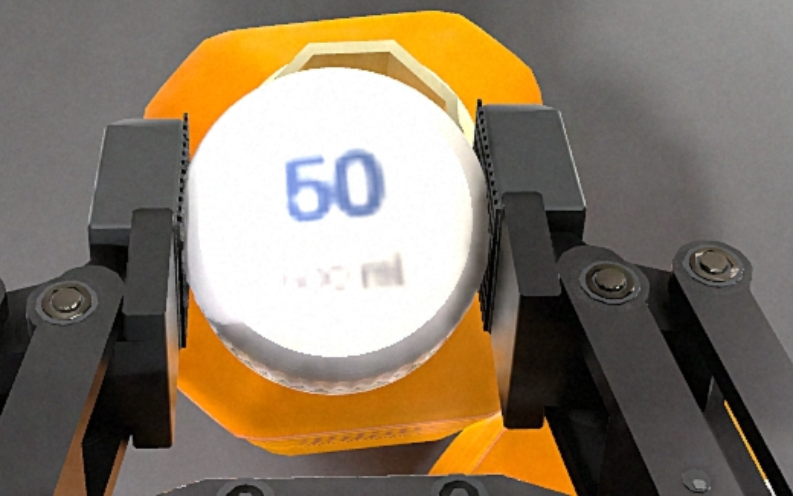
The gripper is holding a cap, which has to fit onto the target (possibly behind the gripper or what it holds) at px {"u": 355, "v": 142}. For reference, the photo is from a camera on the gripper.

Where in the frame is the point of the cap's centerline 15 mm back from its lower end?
(334,225)
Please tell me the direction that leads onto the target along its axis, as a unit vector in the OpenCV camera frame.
[0.00, 0.28, 0.96]
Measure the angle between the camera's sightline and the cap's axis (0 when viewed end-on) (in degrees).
8.4
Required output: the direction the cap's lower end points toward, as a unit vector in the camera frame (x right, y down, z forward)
[-0.02, 0.29, 0.96]
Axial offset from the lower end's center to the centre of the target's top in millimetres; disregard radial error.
Unclear from nearly end-on: roughly 0 to 13 mm. A look from the side would settle it.
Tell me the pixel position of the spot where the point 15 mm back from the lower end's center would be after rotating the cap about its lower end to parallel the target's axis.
(332,227)
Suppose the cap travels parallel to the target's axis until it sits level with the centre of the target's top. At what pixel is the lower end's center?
(333,253)
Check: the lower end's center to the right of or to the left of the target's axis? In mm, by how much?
2.5 mm left
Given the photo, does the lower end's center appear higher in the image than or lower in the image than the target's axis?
Lower
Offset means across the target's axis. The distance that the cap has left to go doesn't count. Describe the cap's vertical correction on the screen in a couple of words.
Move it up
